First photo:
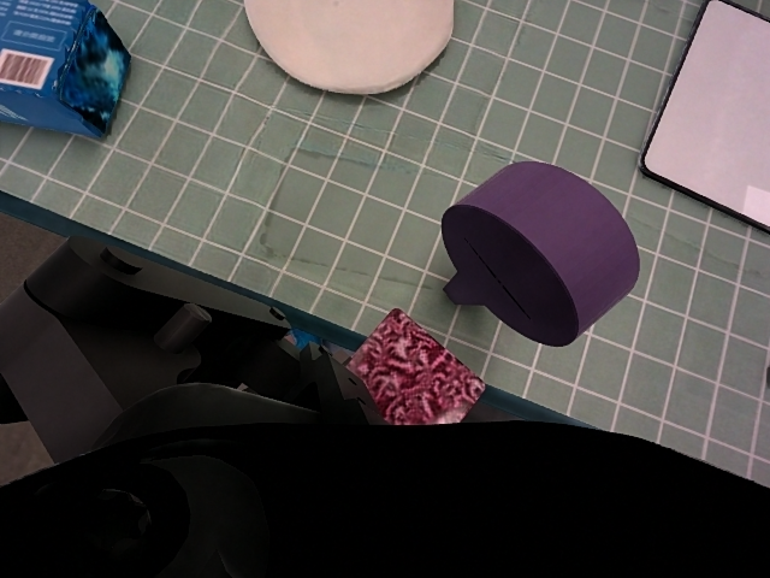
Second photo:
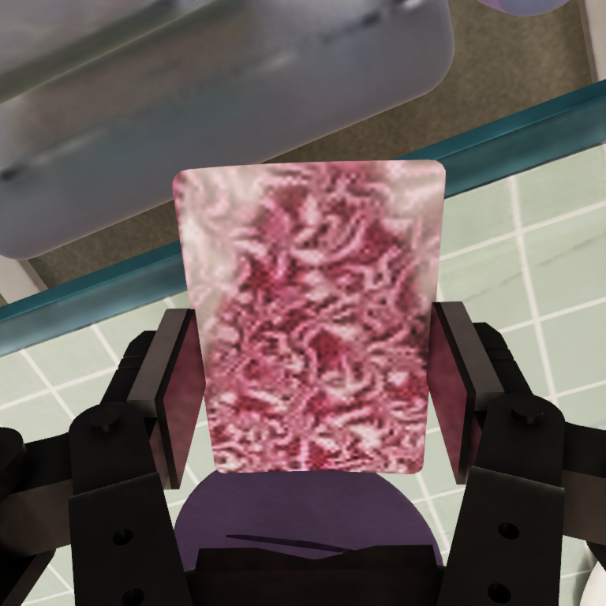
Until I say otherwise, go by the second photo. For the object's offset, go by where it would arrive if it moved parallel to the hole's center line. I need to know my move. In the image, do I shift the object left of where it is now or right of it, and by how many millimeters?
Right of it, 2.9 mm
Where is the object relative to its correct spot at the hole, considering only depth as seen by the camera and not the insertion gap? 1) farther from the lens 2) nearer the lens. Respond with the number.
2
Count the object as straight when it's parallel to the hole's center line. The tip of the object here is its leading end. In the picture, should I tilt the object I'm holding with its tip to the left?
Yes
